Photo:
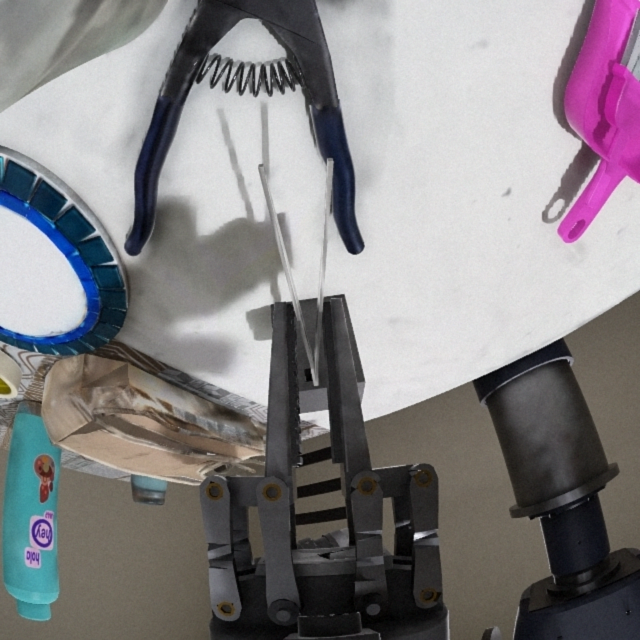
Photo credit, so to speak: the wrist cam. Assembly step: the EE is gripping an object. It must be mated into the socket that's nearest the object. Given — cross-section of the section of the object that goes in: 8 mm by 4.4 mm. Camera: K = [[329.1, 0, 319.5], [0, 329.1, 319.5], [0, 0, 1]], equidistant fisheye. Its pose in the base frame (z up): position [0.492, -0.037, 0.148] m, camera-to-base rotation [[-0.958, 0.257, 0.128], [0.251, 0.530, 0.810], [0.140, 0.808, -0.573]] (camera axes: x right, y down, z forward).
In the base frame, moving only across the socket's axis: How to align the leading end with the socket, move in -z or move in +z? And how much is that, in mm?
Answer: -z, 6 mm
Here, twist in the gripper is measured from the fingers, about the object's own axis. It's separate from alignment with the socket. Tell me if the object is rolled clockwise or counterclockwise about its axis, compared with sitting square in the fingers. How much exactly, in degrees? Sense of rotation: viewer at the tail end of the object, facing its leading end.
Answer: Counterclockwise, 0.7°
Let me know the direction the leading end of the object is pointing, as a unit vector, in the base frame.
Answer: [0.22, 0.97, 0.01]
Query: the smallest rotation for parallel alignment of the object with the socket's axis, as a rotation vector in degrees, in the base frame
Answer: [-1, 0, 1]
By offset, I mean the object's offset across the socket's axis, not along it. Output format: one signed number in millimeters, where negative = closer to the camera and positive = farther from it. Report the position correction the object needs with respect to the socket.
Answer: 6
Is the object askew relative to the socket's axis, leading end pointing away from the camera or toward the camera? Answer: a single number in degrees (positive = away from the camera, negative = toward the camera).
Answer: -0.5
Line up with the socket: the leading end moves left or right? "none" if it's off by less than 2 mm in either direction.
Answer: Left
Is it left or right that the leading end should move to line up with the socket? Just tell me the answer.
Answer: Left
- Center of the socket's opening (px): (309, 374)
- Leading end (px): (315, 381)
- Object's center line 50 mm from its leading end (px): (311, 335)
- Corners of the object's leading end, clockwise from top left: (313, 376), (317, 375), (318, 386), (314, 386)
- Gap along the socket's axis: 3 mm
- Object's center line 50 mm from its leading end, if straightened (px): (309, 336)
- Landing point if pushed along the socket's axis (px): (316, 383)
